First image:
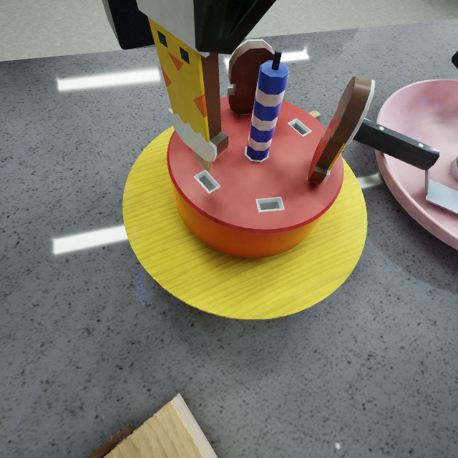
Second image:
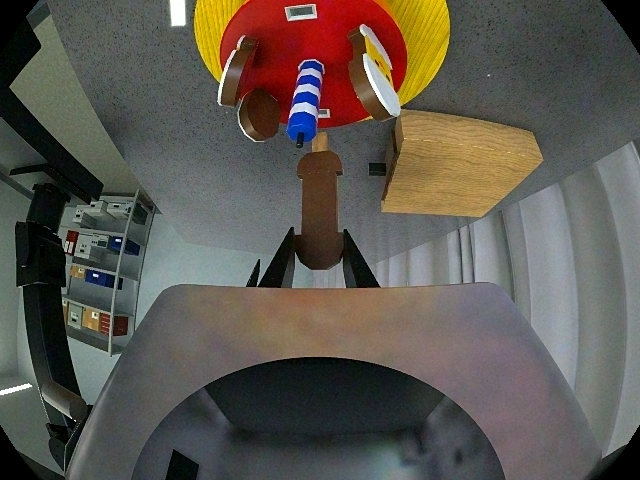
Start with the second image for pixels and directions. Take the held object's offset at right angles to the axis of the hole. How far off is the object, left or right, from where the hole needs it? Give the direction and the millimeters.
1.7 mm right

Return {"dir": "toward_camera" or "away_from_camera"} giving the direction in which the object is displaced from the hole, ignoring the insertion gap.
{"dir": "away_from_camera"}

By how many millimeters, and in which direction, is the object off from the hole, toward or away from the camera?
2.2 mm away from the camera

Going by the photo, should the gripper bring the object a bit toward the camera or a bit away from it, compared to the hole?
A bit toward the camera, 2.2 mm.

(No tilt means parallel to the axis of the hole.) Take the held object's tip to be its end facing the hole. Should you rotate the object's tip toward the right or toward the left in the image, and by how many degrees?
Toward the right, 4°

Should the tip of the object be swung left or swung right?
It should be swung right.

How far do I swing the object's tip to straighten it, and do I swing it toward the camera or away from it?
7°, away from the camera

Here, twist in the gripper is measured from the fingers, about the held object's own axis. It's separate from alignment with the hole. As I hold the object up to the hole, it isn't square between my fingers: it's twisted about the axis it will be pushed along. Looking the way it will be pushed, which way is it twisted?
Counterclockwise

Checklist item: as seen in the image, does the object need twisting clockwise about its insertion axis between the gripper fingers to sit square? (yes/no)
Yes

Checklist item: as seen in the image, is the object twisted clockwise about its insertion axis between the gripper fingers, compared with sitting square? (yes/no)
No

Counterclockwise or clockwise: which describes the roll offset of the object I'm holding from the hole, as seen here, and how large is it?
Counterclockwise, 7°.

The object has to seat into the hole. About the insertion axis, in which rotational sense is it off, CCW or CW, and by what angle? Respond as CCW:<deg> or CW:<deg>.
CCW:7
